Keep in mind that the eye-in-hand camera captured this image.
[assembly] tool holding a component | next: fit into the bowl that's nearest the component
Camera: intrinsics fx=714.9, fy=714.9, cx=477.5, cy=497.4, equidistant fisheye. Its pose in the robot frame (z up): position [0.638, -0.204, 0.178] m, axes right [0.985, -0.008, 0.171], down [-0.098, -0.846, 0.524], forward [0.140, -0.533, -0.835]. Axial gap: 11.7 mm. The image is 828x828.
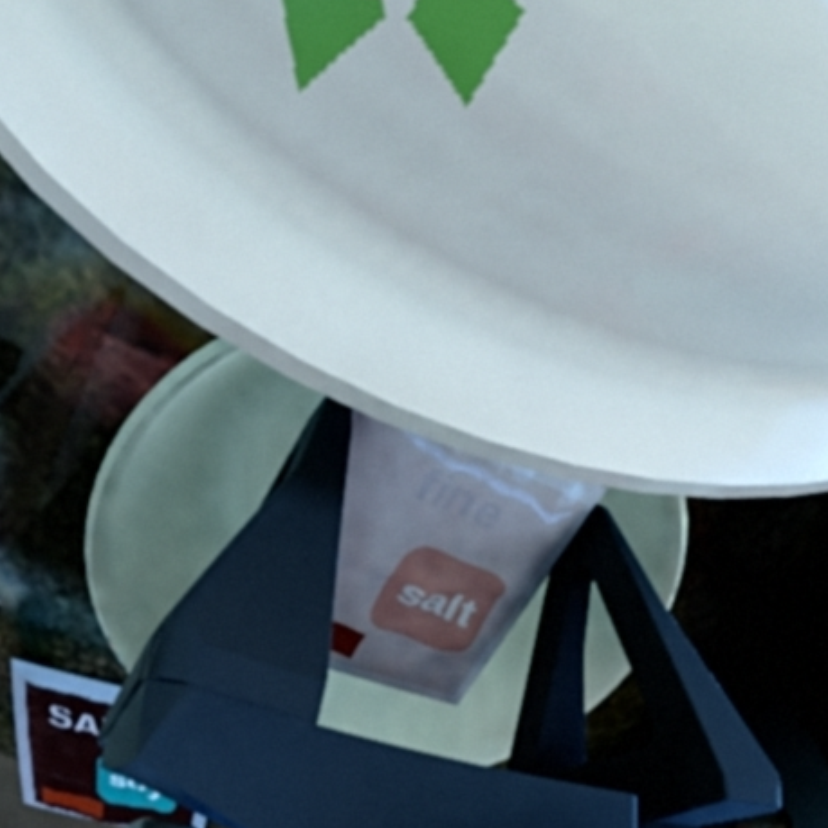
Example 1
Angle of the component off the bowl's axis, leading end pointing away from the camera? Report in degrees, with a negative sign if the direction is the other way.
4
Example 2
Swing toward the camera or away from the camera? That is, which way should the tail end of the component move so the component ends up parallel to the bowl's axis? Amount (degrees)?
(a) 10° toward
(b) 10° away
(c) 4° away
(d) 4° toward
c
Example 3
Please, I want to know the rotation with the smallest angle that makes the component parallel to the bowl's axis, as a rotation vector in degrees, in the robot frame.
[4, -4, 0]
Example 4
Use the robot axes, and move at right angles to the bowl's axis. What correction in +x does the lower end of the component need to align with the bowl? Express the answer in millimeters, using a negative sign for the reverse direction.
-4.9
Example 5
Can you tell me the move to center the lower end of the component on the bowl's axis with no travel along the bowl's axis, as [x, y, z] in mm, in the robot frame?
[-4.9, -21.1, 0.0]
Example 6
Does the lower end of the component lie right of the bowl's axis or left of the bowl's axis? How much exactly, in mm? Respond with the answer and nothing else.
Right, 5.7 mm
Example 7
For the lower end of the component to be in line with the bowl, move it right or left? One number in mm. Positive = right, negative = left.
-5.7
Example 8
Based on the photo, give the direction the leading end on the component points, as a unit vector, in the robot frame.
[-0.06, -0.07, -1.00]
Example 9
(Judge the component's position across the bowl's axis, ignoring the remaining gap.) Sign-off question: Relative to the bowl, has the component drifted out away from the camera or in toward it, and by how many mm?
In toward the camera, 20.9 mm
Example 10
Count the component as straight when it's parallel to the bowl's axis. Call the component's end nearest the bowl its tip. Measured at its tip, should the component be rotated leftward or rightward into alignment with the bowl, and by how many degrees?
Rightward, 4°
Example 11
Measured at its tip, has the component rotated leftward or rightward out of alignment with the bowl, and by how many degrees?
Leftward, 4°
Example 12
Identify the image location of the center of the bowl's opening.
(394, 603)
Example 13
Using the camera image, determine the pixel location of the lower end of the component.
(412, 563)
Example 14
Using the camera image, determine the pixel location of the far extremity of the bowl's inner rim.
(422, 777)
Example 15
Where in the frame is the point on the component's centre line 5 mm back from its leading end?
(415, 576)
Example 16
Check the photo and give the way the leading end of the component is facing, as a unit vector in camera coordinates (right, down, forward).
[-0.23, -0.46, 0.86]
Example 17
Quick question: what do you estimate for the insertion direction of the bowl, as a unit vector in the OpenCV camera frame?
[-0.17, -0.52, 0.83]
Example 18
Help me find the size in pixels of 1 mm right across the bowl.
3.9
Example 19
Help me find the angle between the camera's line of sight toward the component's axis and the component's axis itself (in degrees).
34°
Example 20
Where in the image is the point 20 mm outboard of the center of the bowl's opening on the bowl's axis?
(400, 657)
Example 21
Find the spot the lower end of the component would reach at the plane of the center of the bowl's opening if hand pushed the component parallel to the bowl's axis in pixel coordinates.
(407, 534)
